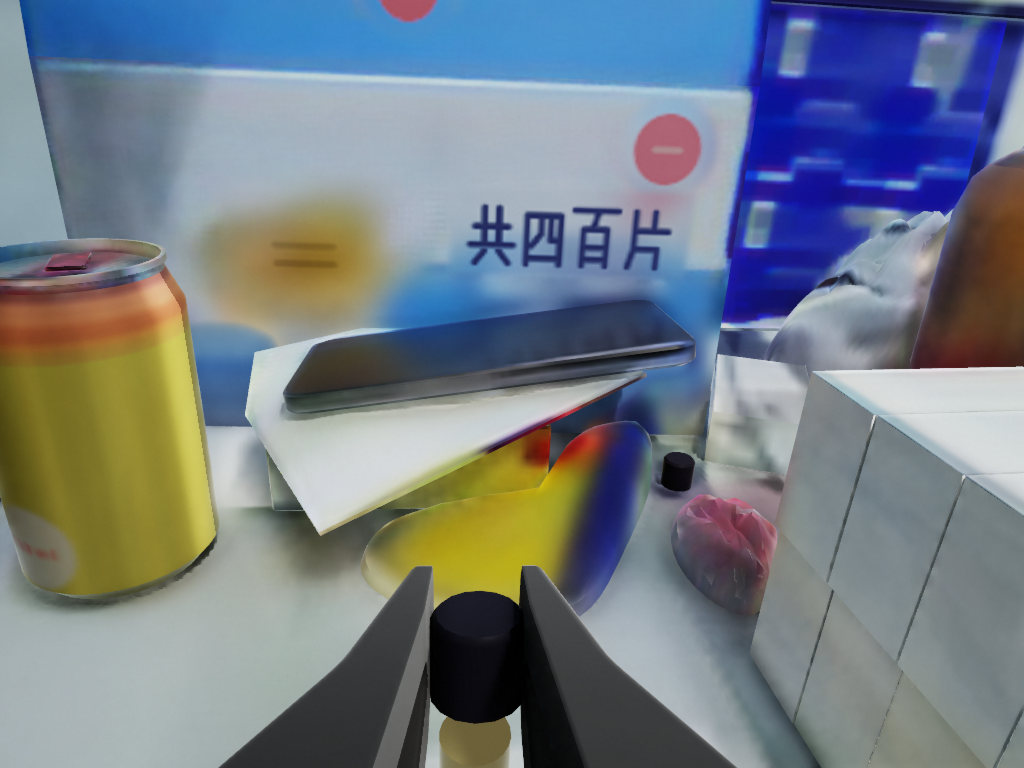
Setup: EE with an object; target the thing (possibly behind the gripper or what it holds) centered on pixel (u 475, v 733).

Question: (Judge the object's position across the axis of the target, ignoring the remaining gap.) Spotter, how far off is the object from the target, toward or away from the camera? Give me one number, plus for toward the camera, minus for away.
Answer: -1.7 mm
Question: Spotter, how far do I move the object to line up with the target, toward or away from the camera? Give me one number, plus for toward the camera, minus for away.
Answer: +1.7 mm
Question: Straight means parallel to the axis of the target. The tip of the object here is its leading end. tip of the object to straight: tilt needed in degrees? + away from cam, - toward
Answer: +10°
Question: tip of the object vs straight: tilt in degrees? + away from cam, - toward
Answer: -10°
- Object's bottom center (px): (477, 692)
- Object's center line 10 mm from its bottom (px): (478, 636)
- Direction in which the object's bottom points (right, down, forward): [-0.03, 0.98, 0.22]
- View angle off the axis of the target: 40°
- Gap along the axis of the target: 0.70 cm
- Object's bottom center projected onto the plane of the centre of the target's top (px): (476, 724)
